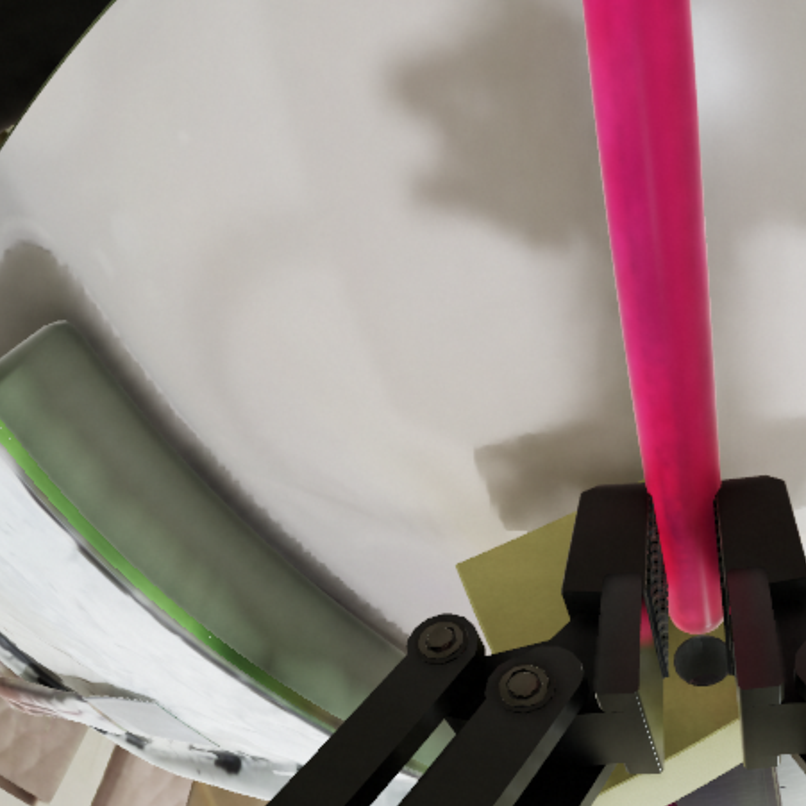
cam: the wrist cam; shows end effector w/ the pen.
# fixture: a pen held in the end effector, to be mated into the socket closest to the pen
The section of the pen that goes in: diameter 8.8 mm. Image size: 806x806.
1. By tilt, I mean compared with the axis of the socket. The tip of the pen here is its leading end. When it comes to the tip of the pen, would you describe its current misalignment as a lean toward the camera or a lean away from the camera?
Toward

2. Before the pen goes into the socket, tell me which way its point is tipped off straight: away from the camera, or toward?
Toward

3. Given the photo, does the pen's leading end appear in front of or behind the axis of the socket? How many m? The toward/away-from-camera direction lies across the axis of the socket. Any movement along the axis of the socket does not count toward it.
In front, 0.0039 m

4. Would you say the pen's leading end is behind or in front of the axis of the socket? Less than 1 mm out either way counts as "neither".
In front
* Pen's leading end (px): (698, 616)
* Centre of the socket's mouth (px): (703, 660)
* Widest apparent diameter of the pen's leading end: 55 px
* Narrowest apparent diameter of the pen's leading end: 44 px
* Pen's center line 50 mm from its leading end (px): (666, 331)
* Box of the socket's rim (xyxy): [676, 637, 730, 684]
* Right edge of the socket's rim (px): (730, 656)
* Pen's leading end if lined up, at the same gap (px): (694, 594)
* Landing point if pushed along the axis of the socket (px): (706, 678)
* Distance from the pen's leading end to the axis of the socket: 0.0039 m
